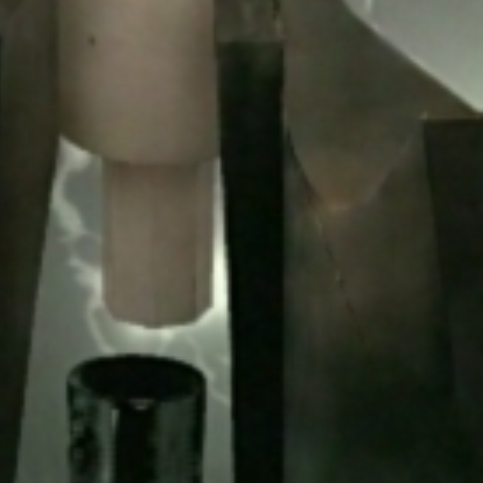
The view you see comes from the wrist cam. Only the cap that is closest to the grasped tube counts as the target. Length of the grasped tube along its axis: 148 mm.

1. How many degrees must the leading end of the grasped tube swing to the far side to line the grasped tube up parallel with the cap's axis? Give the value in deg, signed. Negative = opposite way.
-9
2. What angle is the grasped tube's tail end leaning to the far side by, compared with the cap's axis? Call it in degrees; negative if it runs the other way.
-9
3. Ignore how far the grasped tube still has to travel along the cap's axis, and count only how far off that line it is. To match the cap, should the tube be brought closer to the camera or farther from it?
Farther
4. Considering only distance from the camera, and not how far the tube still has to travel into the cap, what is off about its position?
It is too close to the camera
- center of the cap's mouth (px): (137, 377)
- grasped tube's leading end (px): (157, 304)
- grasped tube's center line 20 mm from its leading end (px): (158, 151)
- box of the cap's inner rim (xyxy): [78, 356, 196, 399]
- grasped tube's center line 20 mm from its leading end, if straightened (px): (161, 143)
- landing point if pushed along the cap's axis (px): (155, 384)
